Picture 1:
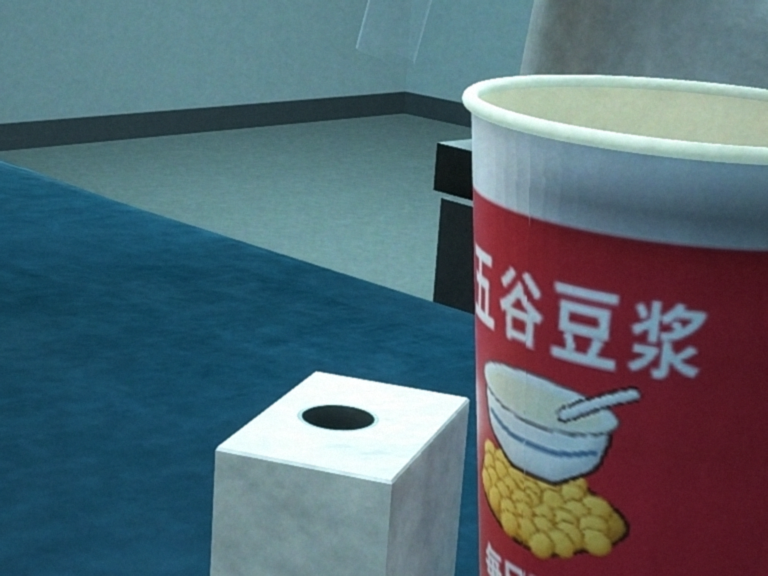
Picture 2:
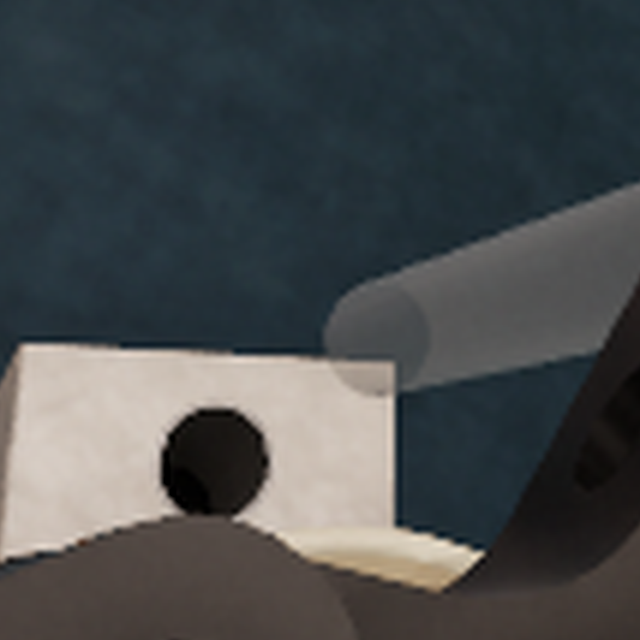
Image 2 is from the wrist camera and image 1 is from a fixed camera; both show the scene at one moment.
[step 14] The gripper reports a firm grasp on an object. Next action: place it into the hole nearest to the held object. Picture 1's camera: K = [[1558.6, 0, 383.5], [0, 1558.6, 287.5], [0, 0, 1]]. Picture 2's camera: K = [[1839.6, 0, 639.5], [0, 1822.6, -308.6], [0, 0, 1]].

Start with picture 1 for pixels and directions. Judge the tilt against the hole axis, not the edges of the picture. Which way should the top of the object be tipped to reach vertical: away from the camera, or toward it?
away
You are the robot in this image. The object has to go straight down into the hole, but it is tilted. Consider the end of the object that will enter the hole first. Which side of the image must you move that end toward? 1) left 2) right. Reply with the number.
2
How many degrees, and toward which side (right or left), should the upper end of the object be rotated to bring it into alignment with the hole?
11.1° to the left
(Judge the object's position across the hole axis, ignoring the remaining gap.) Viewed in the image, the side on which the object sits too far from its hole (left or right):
Right
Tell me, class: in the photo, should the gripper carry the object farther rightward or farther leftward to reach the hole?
It should carry it farther leftward.
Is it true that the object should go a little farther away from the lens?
Yes
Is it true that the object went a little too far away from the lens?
No
